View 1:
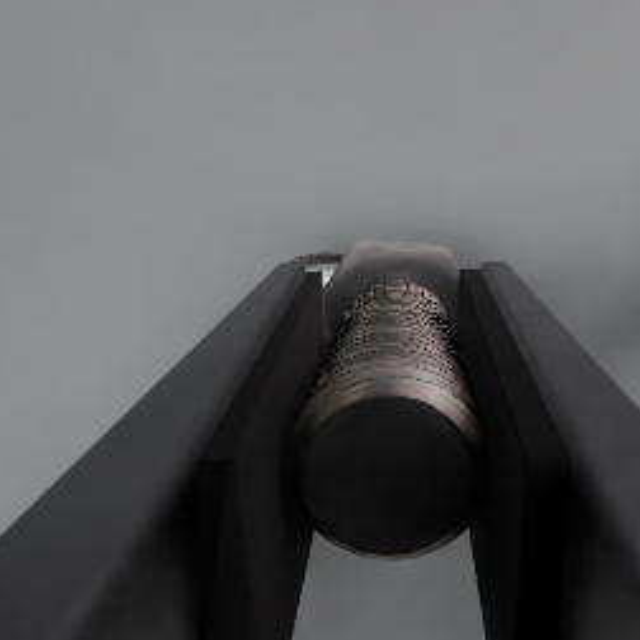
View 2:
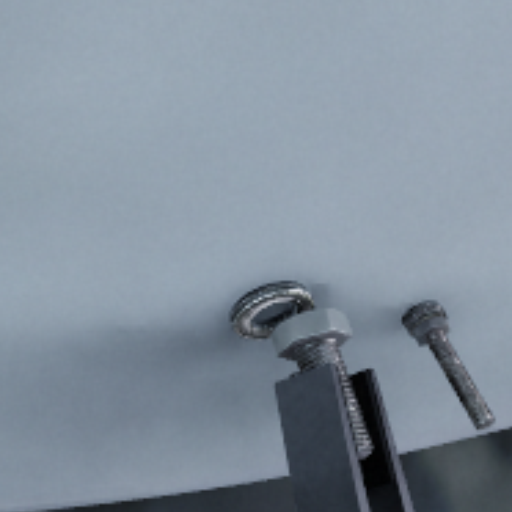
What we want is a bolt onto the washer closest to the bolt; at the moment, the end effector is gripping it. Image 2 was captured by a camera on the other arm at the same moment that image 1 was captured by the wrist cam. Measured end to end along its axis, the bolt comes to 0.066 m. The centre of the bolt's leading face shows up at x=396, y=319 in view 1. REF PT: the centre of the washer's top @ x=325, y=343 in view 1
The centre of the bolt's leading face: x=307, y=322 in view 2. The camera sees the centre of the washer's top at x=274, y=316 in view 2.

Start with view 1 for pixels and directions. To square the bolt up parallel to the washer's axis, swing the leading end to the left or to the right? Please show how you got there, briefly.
Leading end at x=396, y=319
50 mm back along its center line: x=392, y=413
If it were straight, that would be at x=359, y=333
The difference has a component of 31.3 px to the right
At about 8.82 px/mm, that's 31.3 / 8.82 = 3.5 mm
Its back end leans asin(3.5 / 50) = 4° that way, so its leading end points to the left
Answer: right
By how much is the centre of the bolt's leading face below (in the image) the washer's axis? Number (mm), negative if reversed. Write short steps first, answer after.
Leading end at x=396, y=319, washer at x=325, y=343
Gap along the axis ≈ 3.8 mm
Pushed straight on, it lands at x=398, y=318
Its miss has a component of 25.5 px toward the top of the picture
Scale that way ≈ 5.01 px/mm
Offset = 25.5 / 5.01 = 5.1 mm
Answer: -5.1
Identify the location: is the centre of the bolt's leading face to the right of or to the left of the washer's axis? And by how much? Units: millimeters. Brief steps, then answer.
Leading end at x=396, y=319, washer at x=325, y=343
Gap along the axis ≈ 3.8 mm
Pushed straight on, it lands at x=398, y=318
Its miss has a component of 72.9 px to the right
Scale that way ≈ 4.99 px/mm
Offset = 72.9 / 4.99 = 14.6 mm
Answer: right, 14.6 mm
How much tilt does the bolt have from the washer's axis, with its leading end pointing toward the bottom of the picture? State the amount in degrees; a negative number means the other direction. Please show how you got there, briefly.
Leading end at x=396, y=319
50 mm back along its center line: x=392, y=413
If it were straight, that would be at x=359, y=333
The difference has a component of 80.2 px toward the bottom of the picture
At about 8.81 px/mm, that's 80.2 / 8.81 = 9.1 mm
Its back end leans asin(9.1 / 50) = 10° that way, so its leading end points toward the top of the picture
Answer: -10
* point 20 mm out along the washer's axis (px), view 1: x=301, y=352
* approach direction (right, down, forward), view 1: [0.05, -0.06, 1.00]
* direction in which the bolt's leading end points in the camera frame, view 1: [-0.02, -0.24, 0.97]
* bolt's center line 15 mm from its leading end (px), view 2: x=317, y=352
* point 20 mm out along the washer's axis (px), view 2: x=291, y=352
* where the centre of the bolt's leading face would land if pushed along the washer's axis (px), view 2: x=304, y=316
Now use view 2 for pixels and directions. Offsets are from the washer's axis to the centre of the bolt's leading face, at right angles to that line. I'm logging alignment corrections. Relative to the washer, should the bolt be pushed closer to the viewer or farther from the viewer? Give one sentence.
It should be pushed closer to the viewer.
